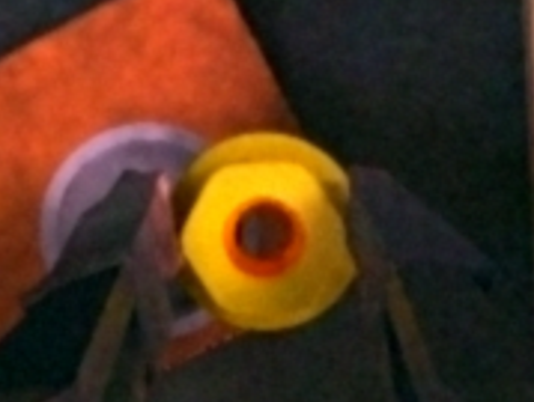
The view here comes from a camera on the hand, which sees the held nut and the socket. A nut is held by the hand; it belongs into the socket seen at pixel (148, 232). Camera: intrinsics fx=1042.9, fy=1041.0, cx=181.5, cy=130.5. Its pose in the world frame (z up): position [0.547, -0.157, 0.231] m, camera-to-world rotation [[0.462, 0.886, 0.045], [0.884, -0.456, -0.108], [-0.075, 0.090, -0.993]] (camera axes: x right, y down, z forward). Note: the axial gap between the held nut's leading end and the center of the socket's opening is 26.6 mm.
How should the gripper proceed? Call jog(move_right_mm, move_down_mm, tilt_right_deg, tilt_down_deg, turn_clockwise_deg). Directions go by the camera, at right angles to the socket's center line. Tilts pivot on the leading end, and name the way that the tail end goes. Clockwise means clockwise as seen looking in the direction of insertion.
jog(-23.5, 5.8, 1, 5, 0)

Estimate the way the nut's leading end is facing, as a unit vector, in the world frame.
[0.08, -0.02, -1.00]

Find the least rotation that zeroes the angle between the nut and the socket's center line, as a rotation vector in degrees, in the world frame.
[1, 5, 0]

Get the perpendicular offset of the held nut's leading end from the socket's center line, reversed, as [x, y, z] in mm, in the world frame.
[-5.7, -23.5, 0.0]

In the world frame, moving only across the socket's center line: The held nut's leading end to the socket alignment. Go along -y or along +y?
-y

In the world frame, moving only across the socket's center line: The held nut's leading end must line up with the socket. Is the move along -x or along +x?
-x
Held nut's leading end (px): (264, 229)
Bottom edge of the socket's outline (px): (148, 323)
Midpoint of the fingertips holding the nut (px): (260, 184)
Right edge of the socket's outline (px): (241, 233)
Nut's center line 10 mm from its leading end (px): (263, 235)
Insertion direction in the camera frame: [0.07, -0.09, 0.99]
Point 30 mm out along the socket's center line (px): (130, 264)
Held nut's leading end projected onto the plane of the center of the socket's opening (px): (263, 205)
